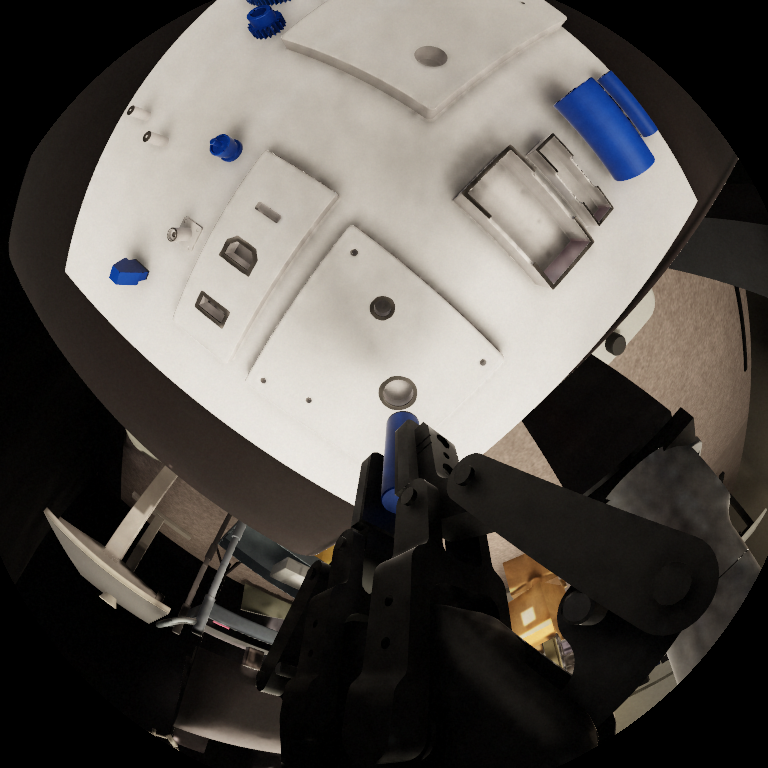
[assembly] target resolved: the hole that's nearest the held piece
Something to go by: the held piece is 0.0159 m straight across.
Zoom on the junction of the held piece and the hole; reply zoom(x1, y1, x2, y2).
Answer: zoom(340, 360, 450, 470)
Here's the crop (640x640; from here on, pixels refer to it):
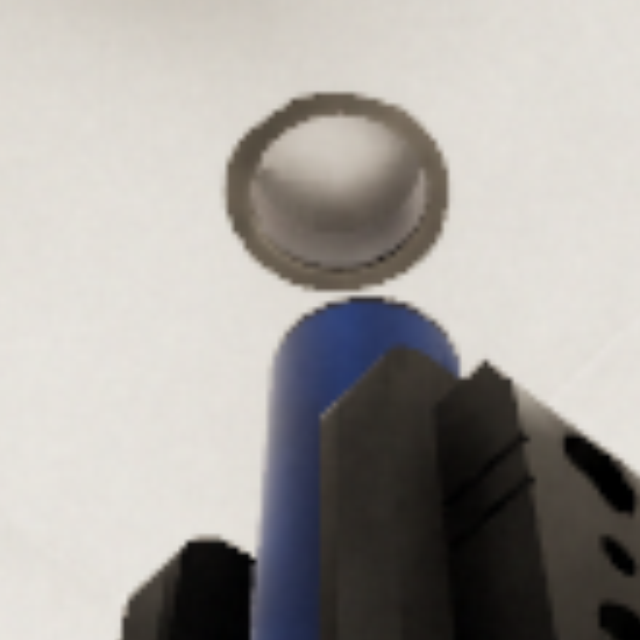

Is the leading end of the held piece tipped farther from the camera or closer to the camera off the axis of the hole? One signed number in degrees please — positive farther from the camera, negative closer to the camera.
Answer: -0.3

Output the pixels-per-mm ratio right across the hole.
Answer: 10.3

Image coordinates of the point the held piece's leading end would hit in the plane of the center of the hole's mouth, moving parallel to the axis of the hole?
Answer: (357, 215)

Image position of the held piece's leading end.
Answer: (365, 374)

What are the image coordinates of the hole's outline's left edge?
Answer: (250, 199)

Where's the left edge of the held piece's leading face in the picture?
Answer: (269, 377)

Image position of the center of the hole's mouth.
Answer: (339, 195)

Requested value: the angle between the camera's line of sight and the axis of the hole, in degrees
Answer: 27.4 degrees

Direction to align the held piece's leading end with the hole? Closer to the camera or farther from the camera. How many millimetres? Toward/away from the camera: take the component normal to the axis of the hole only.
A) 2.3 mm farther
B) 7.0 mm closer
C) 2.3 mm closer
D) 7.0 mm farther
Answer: C

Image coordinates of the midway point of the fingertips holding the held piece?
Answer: (368, 599)
